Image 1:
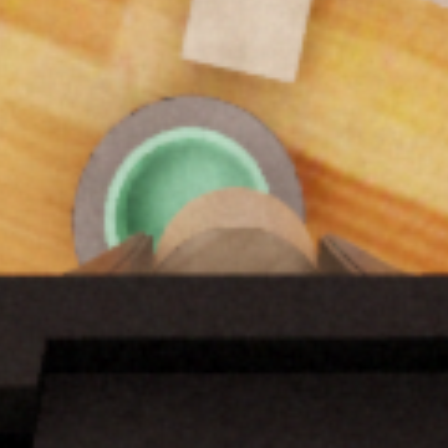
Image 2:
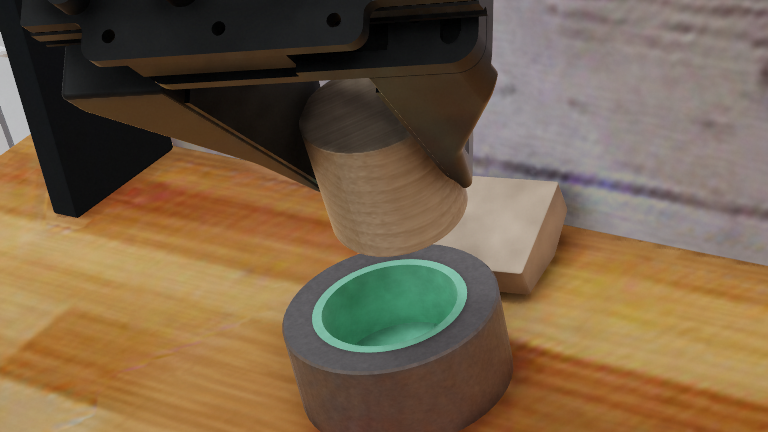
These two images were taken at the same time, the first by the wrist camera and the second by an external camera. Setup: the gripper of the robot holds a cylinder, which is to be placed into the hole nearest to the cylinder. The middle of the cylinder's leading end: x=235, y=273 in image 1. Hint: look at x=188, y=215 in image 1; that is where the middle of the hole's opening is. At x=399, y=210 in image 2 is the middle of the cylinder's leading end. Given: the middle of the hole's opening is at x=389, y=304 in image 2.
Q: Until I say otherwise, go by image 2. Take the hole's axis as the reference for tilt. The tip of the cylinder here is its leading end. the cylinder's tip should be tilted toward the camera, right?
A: yes
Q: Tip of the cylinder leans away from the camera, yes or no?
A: Yes
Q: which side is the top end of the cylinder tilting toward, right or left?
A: left
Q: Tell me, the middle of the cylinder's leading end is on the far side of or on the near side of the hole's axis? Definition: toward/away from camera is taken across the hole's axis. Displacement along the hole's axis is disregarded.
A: near side
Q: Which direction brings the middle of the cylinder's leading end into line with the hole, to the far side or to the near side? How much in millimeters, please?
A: 11 mm to the far side
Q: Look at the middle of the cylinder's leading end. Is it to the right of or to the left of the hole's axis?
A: right
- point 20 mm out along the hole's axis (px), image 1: x=182, y=222
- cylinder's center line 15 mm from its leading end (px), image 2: x=384, y=157
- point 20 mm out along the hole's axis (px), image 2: x=372, y=233
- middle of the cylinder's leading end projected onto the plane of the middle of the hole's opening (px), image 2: x=425, y=322
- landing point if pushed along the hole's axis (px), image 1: x=236, y=253
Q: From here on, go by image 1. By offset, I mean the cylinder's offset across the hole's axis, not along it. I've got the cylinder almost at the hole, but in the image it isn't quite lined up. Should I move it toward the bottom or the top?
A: top
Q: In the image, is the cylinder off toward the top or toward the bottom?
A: Bottom
